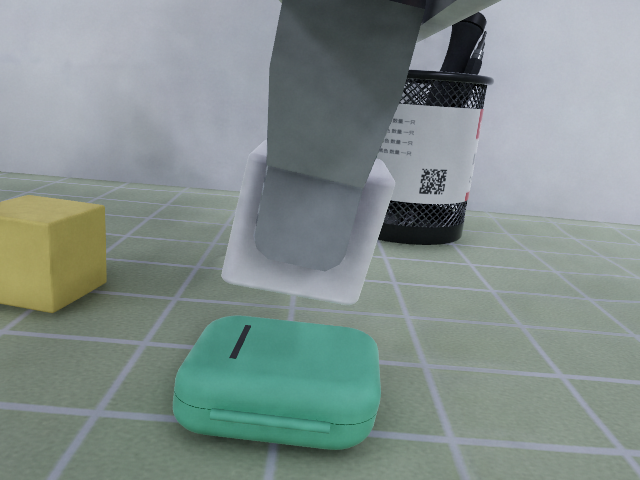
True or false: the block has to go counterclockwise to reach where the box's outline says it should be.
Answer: False.

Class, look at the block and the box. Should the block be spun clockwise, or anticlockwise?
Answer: clockwise

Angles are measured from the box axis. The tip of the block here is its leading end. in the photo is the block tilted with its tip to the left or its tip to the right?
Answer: left

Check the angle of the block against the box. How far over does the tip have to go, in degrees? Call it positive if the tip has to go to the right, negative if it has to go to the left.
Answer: +5.3°

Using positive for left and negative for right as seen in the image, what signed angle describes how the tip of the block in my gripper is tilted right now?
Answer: 5.3°
